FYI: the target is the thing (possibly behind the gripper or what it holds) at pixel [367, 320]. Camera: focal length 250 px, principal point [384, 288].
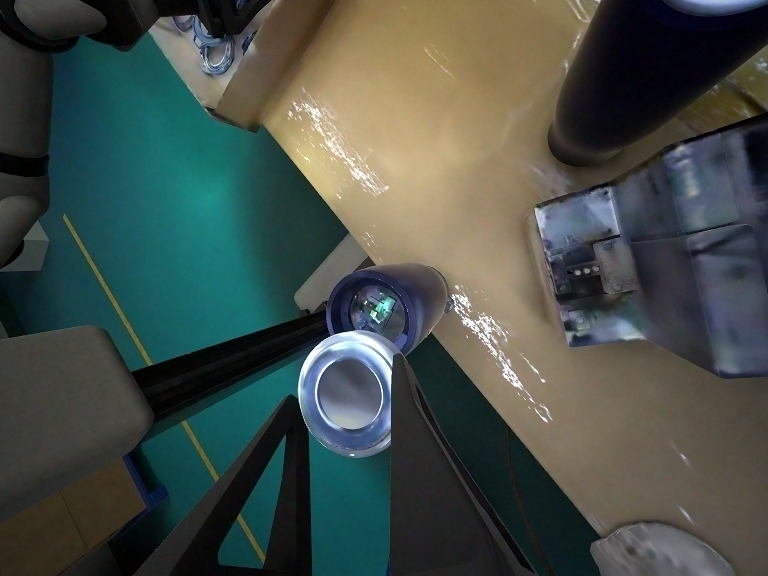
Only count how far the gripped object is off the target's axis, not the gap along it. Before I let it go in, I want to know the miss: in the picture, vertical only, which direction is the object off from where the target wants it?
Down

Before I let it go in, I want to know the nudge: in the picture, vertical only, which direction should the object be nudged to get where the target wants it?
Up

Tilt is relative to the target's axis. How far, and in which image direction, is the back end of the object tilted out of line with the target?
6° to the right

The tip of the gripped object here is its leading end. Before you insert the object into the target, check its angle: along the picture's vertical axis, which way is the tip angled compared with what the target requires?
Down

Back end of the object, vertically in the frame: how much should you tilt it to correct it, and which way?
12°, down

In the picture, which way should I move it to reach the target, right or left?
left
